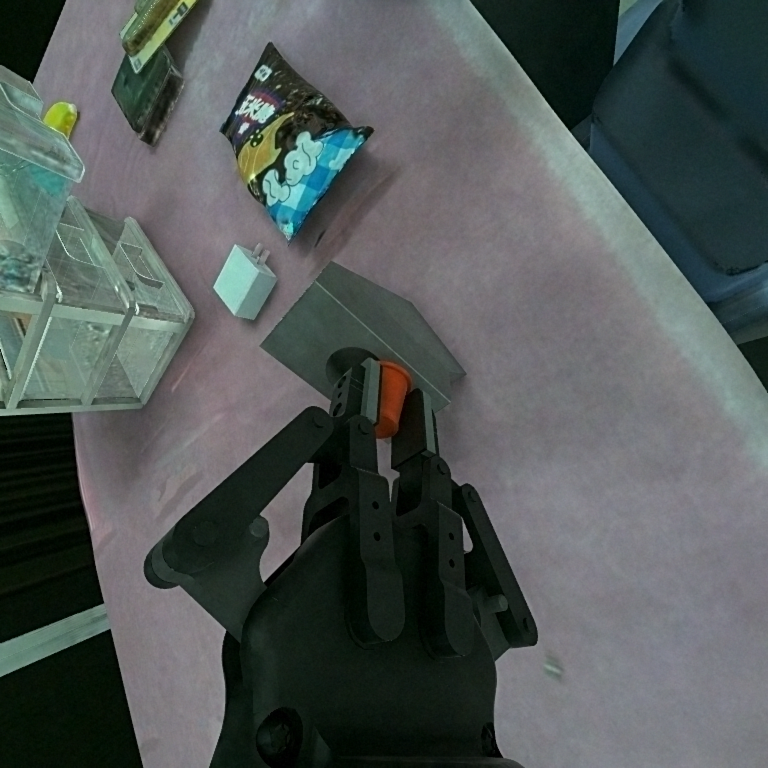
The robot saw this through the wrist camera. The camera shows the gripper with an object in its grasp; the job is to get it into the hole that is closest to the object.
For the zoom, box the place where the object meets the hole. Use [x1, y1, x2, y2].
[310, 300, 510, 500]
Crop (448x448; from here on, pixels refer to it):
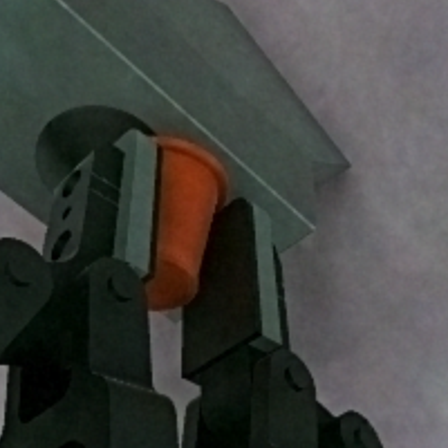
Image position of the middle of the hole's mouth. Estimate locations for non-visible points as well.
(101, 165)
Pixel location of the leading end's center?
(162, 181)
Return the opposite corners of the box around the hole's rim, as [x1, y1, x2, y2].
[34, 105, 170, 219]
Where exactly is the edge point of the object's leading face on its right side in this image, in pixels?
(226, 195)
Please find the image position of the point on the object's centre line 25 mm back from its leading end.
(148, 270)
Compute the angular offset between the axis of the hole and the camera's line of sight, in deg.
36.0°
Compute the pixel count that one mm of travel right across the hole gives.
4.2
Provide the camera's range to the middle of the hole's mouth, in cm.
18.8 cm
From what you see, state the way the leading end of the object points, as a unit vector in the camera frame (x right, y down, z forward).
[0.11, -0.76, 0.64]
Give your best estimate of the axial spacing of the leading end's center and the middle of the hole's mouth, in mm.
5.4 mm
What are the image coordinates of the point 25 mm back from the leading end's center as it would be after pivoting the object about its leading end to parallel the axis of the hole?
(147, 250)
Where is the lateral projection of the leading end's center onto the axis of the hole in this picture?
(97, 178)
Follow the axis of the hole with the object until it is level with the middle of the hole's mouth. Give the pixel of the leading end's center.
(165, 168)
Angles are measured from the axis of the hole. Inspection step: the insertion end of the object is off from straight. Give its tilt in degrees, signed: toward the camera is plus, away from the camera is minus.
13.3°
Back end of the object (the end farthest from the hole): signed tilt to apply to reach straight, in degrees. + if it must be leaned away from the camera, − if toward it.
-13.3°
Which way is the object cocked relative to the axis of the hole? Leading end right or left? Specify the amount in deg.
Left, 3.2°
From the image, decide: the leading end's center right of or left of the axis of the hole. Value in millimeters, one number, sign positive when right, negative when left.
+14.8
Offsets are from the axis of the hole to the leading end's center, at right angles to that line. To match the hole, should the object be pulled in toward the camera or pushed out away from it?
Pushed out
